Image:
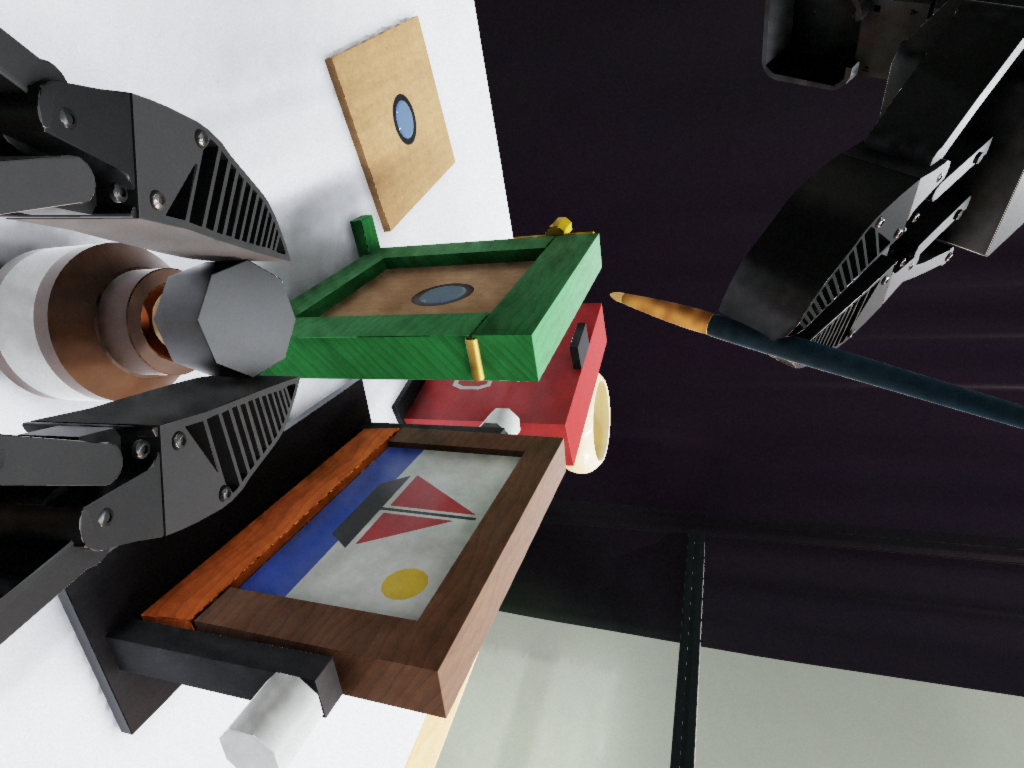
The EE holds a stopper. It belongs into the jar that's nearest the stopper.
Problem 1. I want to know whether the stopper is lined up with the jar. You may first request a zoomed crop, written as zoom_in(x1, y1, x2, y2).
zoom_in(0, 170, 290, 460)
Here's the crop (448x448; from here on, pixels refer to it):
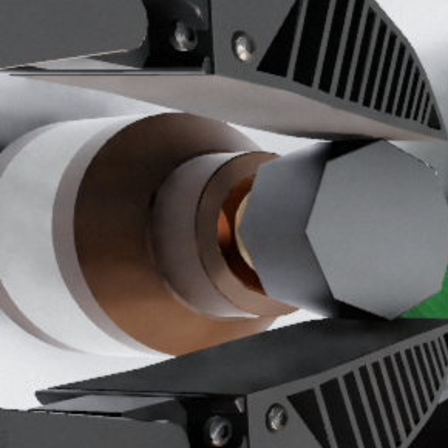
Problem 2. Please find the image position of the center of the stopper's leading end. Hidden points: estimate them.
(282, 231)
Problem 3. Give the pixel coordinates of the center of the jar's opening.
(271, 234)
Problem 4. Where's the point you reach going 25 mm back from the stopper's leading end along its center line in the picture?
(372, 230)
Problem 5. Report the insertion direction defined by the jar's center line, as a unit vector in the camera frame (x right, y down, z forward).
[-0.94, -0.01, 0.34]
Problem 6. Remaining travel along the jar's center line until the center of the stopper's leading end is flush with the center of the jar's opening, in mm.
14 mm
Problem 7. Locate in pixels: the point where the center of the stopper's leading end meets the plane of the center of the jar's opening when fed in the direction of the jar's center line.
(227, 233)
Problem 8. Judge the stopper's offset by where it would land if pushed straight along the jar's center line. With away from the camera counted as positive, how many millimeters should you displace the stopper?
10 mm
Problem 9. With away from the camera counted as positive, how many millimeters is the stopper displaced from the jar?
-10 mm
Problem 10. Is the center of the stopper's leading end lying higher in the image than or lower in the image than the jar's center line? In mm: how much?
Higher, 1 mm
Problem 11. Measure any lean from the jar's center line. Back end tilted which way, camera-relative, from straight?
Toward the camera.
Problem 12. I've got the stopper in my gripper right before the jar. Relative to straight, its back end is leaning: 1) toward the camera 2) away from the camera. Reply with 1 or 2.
1
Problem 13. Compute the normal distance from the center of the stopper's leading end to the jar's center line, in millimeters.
10 mm
